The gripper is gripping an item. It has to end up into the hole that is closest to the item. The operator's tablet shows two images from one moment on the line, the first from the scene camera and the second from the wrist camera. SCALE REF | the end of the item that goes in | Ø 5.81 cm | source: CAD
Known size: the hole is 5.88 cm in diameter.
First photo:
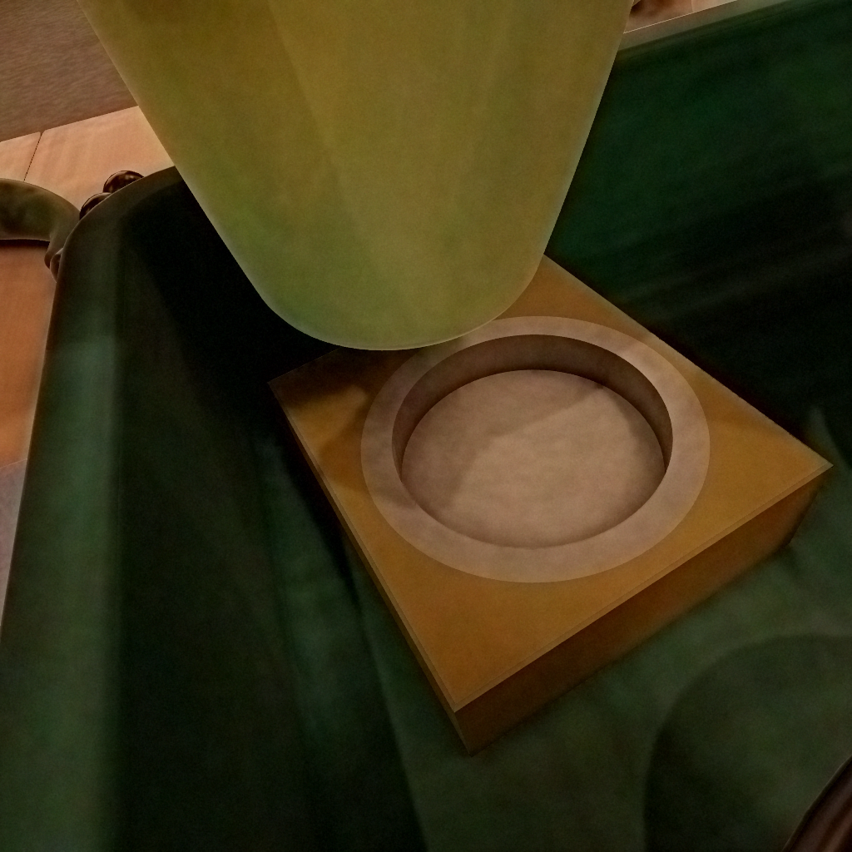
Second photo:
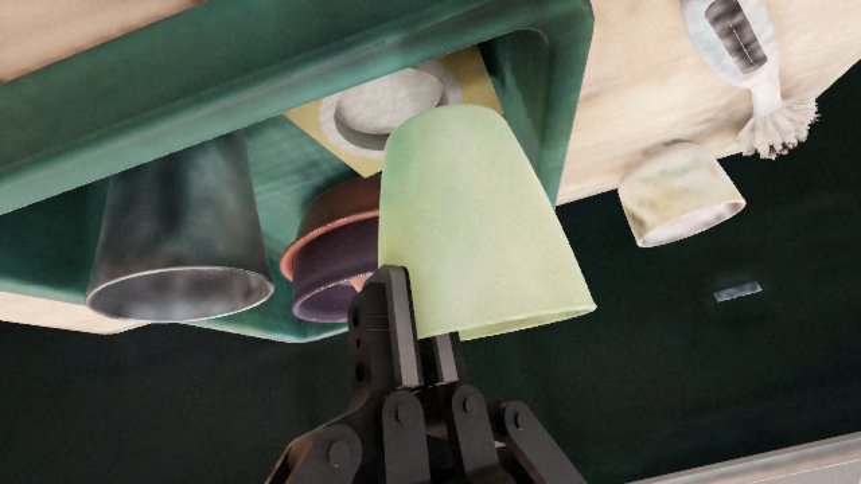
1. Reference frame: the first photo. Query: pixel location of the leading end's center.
x=396, y=256

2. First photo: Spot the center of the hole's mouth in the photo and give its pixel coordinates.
x=526, y=426

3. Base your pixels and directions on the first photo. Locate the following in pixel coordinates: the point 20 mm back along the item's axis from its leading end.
x=386, y=156

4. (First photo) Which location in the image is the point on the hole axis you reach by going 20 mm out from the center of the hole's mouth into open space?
x=523, y=358

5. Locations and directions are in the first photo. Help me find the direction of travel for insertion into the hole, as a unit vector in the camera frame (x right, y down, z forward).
[0.15, 0.65, 0.75]

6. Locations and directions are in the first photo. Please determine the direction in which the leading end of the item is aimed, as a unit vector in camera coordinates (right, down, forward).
[0.05, 0.61, 0.79]

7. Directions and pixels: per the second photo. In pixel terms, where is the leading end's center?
x=445, y=140

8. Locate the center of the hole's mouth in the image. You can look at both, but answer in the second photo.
x=392, y=114

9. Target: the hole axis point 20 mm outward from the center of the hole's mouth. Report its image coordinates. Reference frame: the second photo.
x=401, y=146

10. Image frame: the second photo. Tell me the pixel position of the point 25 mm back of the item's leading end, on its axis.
x=456, y=192

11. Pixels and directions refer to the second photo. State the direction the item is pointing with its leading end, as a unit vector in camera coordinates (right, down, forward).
[-0.18, -0.94, 0.29]

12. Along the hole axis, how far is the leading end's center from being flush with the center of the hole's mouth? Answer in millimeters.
36 mm

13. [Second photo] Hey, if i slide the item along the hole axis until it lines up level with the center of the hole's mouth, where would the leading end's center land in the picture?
x=425, y=78

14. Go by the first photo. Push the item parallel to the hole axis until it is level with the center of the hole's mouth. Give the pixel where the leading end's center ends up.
x=425, y=387

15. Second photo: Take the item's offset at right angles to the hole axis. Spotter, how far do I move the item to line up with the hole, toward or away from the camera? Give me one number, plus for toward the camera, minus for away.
-17 mm

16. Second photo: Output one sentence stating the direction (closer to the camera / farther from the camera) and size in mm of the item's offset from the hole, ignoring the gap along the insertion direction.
The item is 17 mm closer to the camera.

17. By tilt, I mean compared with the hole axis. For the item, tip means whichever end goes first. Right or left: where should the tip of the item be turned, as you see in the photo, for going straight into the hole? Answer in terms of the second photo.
left

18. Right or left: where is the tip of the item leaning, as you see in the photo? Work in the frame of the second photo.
right

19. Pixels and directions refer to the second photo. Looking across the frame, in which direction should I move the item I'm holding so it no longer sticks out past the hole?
To the left.

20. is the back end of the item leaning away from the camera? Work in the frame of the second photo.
yes

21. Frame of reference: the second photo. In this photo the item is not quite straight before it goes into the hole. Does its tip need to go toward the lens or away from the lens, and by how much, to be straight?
Away from the lens, 5°

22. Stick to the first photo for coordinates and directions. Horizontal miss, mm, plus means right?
-21 mm

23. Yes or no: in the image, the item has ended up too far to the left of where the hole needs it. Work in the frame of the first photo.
Yes
